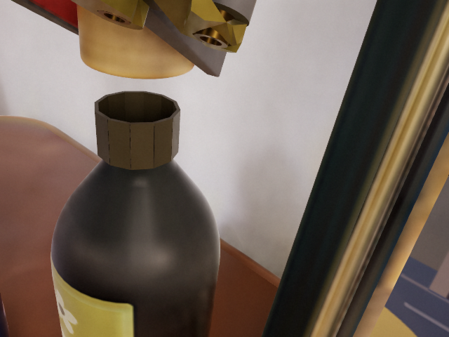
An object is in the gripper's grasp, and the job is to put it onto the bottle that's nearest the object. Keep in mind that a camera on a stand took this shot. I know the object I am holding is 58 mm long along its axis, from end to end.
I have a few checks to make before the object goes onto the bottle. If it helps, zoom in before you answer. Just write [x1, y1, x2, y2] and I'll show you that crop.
[50, 10, 230, 190]
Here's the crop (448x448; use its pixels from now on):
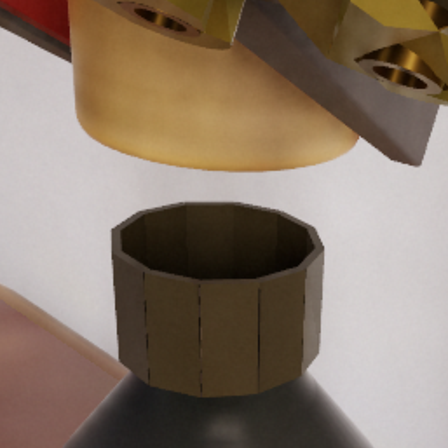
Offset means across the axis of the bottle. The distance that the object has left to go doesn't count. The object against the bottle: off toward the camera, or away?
toward the camera
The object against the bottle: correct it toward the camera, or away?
away
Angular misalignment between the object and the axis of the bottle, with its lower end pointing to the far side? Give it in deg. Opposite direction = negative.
0
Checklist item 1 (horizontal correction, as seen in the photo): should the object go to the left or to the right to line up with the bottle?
Left
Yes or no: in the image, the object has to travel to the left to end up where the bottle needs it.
Yes
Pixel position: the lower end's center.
[222, 128]
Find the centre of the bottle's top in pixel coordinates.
[218, 238]
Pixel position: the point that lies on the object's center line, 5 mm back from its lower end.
[222, 91]
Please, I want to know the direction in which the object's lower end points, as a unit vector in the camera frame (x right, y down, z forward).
[-0.12, 0.85, 0.51]
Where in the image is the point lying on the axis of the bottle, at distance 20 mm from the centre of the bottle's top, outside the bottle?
[216, 106]
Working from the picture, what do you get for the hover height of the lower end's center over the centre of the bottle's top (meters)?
0.0188
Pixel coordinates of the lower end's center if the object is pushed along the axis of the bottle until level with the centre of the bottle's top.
[223, 256]
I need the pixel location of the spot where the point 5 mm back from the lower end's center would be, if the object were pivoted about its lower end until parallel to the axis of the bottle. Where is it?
[222, 91]
